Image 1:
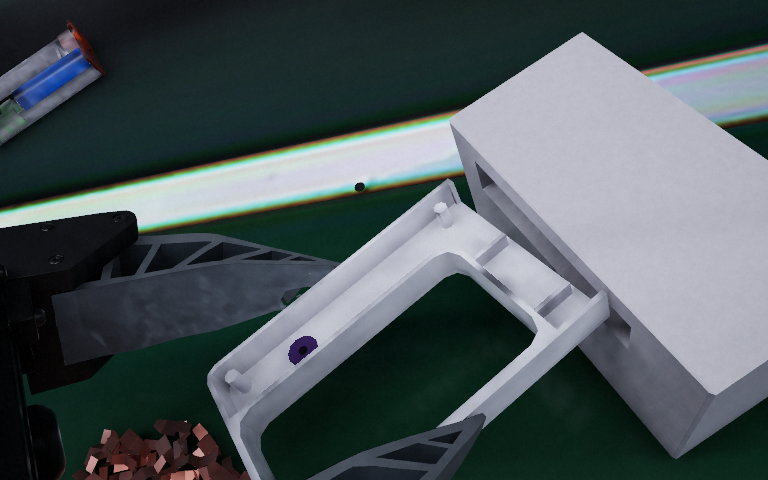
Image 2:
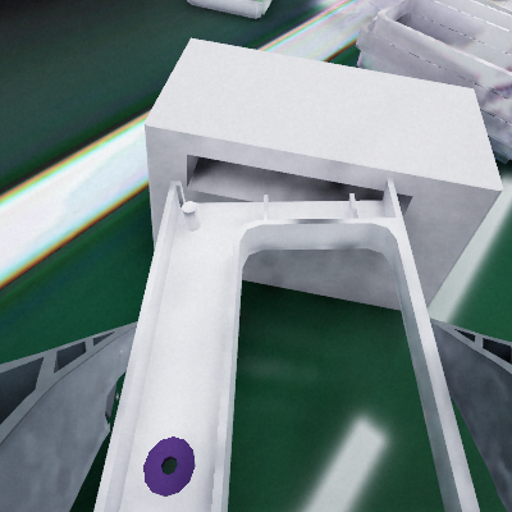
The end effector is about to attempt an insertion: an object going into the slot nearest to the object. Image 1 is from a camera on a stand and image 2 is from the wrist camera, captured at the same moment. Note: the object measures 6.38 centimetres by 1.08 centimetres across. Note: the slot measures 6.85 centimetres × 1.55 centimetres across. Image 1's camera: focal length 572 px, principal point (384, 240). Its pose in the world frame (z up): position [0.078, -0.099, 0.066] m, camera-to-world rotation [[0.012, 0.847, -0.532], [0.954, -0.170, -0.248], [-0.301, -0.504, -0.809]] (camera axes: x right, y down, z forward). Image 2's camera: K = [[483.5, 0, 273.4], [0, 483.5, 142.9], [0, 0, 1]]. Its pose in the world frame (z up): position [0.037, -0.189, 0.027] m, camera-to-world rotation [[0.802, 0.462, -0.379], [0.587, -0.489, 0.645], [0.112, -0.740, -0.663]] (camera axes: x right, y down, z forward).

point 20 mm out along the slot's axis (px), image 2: (287, 244)
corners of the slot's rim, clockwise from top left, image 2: (186, 154), (413, 196), (397, 228), (186, 189)
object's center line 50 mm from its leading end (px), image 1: (385, 352)
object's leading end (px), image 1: (520, 239)
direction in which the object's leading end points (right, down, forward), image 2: [0.00, -0.65, 0.76]
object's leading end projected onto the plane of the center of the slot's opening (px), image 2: (283, 180)
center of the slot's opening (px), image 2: (295, 192)
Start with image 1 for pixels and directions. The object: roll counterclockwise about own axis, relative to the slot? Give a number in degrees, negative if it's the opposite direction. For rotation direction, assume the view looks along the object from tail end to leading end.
8
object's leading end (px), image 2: (281, 192)
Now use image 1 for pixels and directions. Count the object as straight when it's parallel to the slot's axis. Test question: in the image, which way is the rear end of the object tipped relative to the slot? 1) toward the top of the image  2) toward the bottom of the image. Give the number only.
2
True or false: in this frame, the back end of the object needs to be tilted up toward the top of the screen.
True
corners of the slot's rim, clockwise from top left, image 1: (474, 160), (631, 327), (628, 349), (482, 189)
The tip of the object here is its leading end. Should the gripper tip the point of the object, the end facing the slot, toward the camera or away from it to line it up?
Toward the camera
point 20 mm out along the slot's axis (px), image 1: (487, 285)
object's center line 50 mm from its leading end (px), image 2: (283, 359)
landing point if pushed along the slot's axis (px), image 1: (534, 230)
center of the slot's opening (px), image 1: (545, 247)
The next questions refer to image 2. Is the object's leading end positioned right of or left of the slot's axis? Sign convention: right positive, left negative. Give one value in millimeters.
-4
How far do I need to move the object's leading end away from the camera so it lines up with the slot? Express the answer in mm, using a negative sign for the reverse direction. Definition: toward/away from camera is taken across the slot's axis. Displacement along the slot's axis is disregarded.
4
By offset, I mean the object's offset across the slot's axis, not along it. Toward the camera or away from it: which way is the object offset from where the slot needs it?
Toward
